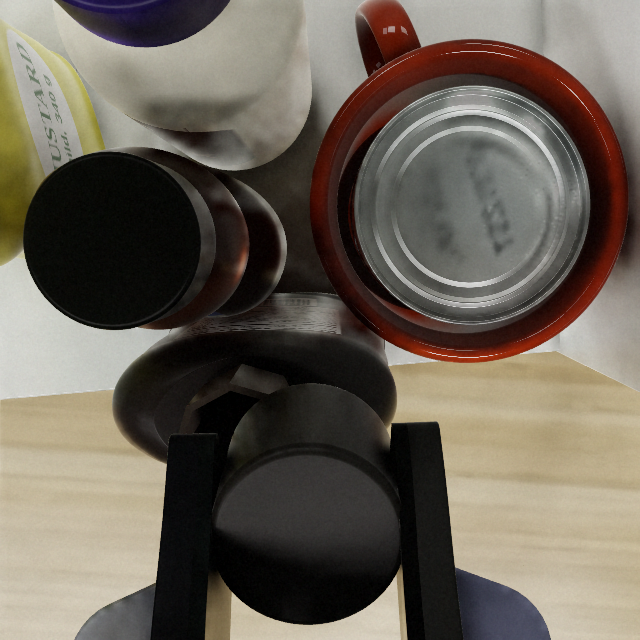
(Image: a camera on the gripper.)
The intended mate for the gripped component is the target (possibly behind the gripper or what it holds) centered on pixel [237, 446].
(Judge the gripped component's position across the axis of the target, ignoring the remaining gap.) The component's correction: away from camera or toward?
Away from the camera.
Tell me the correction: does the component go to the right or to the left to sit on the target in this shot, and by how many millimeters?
To the left, 14.1 millimeters
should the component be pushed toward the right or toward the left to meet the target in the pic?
toward the left
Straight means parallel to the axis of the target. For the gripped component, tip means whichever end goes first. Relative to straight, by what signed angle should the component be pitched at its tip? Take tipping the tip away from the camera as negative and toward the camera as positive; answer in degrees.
-7°
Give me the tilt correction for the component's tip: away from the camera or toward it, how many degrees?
Away from the camera, 7°
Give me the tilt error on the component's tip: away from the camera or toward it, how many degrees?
Toward the camera, 7°
